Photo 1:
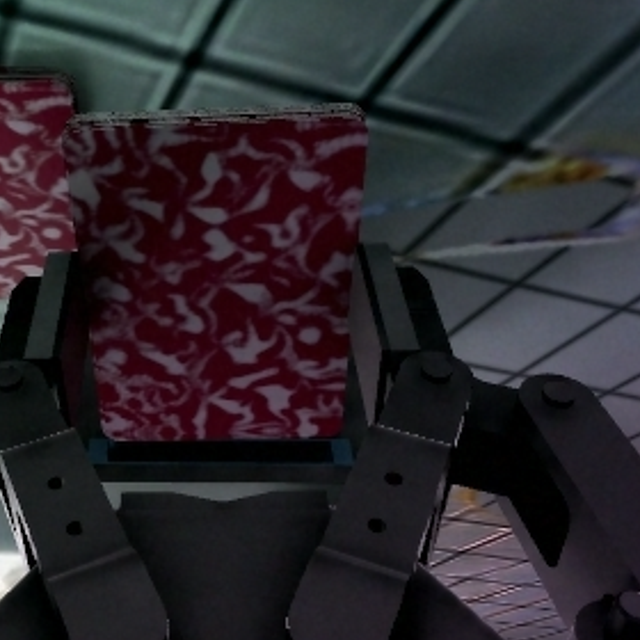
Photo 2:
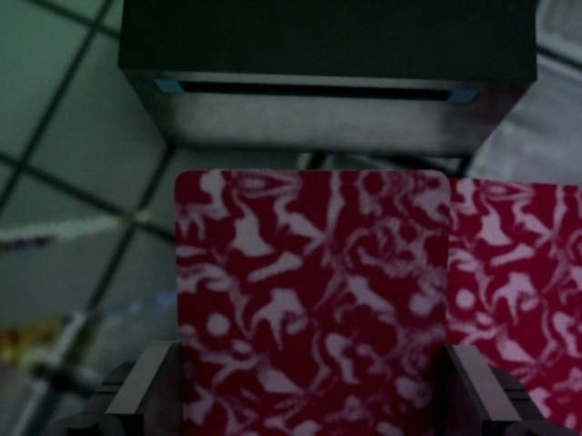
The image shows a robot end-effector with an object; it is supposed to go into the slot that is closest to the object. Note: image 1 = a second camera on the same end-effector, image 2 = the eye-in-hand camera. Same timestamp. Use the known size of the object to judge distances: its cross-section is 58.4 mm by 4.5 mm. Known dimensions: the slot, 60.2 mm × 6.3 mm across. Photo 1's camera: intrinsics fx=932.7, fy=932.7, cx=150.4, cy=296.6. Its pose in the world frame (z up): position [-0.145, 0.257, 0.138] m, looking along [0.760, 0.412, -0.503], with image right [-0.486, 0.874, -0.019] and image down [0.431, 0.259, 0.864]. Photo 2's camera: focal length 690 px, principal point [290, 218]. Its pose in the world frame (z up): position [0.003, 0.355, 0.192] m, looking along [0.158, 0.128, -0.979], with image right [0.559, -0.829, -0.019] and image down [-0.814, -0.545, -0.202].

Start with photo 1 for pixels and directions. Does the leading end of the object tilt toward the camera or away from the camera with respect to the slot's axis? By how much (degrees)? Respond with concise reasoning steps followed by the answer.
If it were straight, the object would be seen about 22° from end-on
It's seen about 42° from end-on
Its rear end leans 42 - 22 = 20° away from the camera, so its leading end points toward the camera
Final answer: Toward, 20°
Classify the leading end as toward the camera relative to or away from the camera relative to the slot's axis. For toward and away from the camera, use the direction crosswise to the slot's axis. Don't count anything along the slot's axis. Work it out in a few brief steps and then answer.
Photo 1: leading end at [220, 432], slot at [219, 451]
Photo 2: leading end at [312, 168], slot at [314, 91]
Let g be the gap along the axis, d the offset away from photo 1's camera, and s the offset to the right in photo 1
s ≈ 0.0 mm
In photo 1 it looks 4.6 mm out along the axis: 0.36 g + 0.93 d = 4.6
In photo 2 it looks 16.3 mm out along the axis: 0.93 g + 0.38 d - 0.03 s = 16.3
Solving: g = 18.4 mm, d = -2.2 mm
Final answer: Toward
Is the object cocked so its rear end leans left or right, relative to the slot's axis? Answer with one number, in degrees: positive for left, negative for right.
+3
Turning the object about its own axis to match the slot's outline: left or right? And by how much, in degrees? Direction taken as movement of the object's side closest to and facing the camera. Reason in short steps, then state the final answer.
Across its leading end, its midline runs from [108, 434] to [334, 430]
Matched to the slot, that would run from [108, 434] to [334, 431]
So it's rolled about 0°
Final answer: 0°
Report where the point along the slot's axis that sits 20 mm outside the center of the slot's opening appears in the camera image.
[221, 422]
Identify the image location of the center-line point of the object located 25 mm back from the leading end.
[218, 359]
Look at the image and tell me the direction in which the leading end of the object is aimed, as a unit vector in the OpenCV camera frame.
[0.06, 0.77, 0.64]
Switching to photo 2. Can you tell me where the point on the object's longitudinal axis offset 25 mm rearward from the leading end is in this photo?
[311, 283]
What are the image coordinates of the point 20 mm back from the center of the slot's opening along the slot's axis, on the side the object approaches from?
[311, 178]
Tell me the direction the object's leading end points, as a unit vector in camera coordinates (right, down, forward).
[0.00, -0.99, -0.15]
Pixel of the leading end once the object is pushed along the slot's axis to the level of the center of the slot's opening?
[315, 87]
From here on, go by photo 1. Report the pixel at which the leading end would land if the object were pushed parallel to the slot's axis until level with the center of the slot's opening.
[219, 459]
